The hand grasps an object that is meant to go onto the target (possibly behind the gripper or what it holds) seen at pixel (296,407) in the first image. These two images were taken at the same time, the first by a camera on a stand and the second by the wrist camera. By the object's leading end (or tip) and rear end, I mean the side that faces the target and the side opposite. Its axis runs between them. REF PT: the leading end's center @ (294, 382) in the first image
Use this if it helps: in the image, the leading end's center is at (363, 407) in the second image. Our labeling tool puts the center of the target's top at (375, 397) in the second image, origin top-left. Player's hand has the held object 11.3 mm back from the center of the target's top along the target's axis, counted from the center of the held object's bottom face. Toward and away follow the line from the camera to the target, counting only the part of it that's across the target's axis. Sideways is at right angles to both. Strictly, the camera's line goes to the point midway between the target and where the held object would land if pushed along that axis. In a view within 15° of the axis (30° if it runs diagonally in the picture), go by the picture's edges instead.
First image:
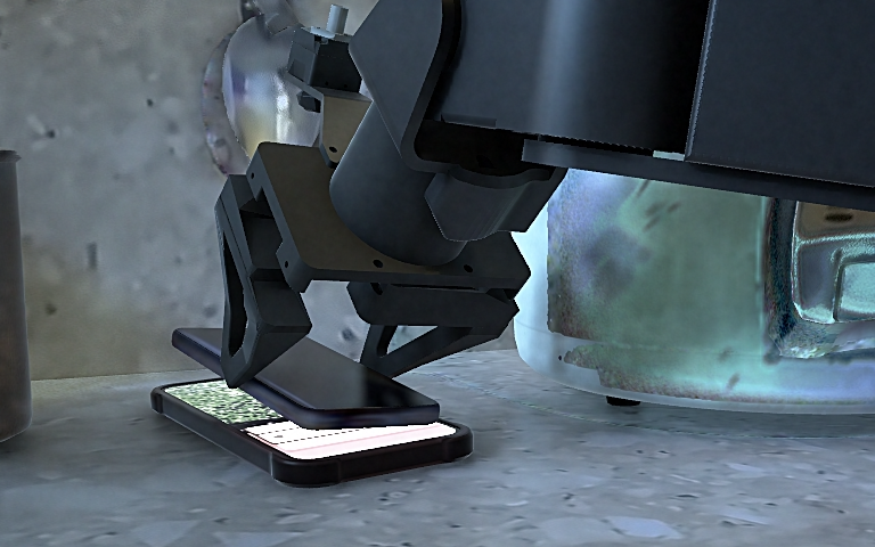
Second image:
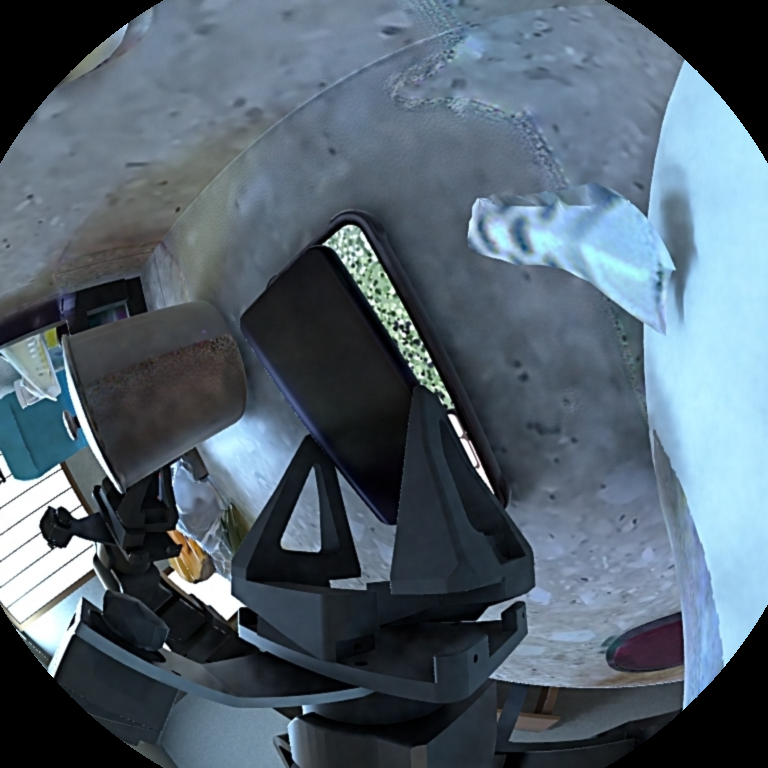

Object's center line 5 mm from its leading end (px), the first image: (296, 371)
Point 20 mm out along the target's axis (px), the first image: (295, 362)
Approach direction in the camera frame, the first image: [0.02, 0.99, 0.10]
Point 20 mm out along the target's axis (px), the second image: (353, 414)
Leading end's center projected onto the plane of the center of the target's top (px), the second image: (375, 397)
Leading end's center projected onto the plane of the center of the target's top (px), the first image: (295, 407)
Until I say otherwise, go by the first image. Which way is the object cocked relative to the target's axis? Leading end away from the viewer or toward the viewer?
Away
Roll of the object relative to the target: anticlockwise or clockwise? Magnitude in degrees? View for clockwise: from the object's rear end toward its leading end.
2° anticlockwise
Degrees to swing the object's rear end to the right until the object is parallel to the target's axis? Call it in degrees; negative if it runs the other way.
-8
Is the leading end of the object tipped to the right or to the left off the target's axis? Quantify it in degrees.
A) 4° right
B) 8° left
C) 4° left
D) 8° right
B
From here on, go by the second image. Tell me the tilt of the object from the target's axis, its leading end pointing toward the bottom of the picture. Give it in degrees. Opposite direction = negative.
-8
